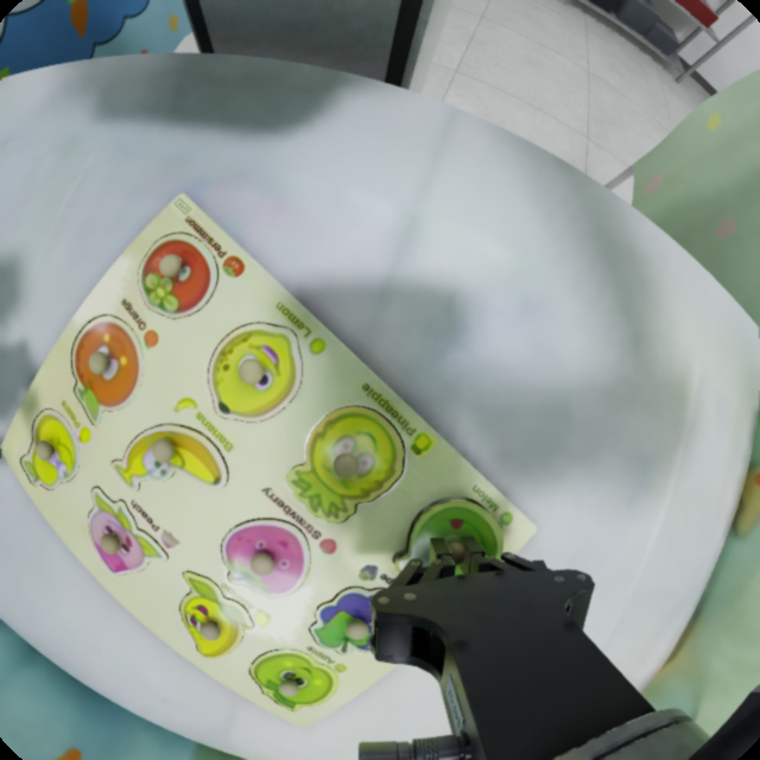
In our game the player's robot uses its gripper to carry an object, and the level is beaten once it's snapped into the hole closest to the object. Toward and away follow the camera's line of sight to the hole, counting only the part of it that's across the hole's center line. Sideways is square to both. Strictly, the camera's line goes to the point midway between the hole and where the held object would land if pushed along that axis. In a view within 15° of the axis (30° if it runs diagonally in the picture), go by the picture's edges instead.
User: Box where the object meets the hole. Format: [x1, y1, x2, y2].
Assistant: [290, 450, 510, 670]
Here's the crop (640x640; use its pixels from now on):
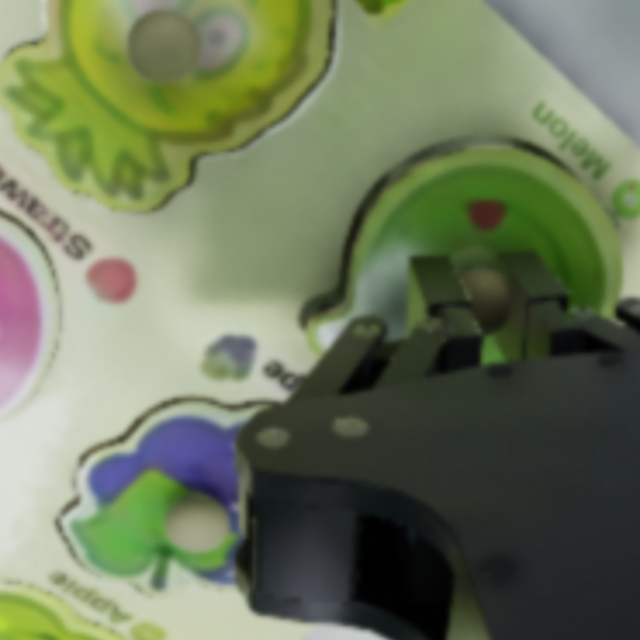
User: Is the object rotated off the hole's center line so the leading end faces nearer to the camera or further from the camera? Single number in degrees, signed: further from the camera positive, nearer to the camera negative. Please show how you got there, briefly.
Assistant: Leading end at [464, 305]
10 mm back along its center line: [476, 320]
If it were straight, that would be at [480, 328]
The difference has a component of 8.0 px nearer to the camera
At about 4.47 px/mm, that's 8.0 / 4.47 = 1.8 mm
Its tail end leans asin(1.8 / 10) = 10° that way, so its leading end points further from the camera
Answer: 10
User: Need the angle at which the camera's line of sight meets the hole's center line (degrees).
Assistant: 30°
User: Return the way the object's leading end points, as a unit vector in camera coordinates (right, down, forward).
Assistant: [-0.03, 0.19, 0.98]
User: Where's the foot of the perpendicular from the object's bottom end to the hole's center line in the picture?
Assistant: [465, 302]
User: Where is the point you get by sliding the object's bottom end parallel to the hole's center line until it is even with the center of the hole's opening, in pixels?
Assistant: [454, 291]
